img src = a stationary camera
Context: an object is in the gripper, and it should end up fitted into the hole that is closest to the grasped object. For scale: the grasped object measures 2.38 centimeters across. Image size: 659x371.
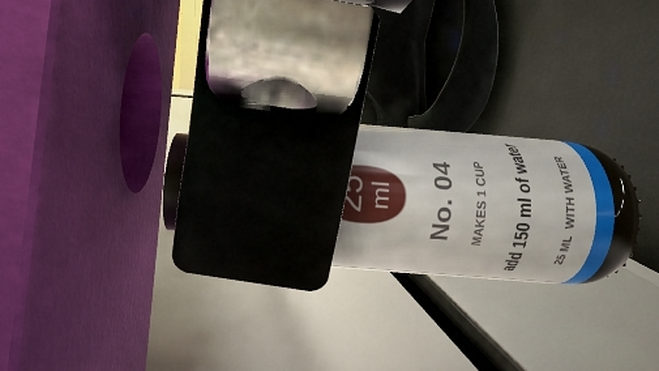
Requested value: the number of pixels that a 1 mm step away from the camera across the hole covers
1.4

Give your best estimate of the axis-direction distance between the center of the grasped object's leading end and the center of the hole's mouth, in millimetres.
7.5 mm

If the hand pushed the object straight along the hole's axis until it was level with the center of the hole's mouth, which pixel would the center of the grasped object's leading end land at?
(128, 177)

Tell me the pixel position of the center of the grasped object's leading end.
(173, 181)

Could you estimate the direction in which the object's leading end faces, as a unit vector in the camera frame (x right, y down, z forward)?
[-1.00, -0.08, -0.03]

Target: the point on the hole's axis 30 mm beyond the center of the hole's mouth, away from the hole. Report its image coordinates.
(309, 126)

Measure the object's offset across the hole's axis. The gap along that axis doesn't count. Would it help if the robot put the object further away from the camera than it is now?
Yes

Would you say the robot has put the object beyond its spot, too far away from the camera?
No

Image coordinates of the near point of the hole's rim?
(120, 105)
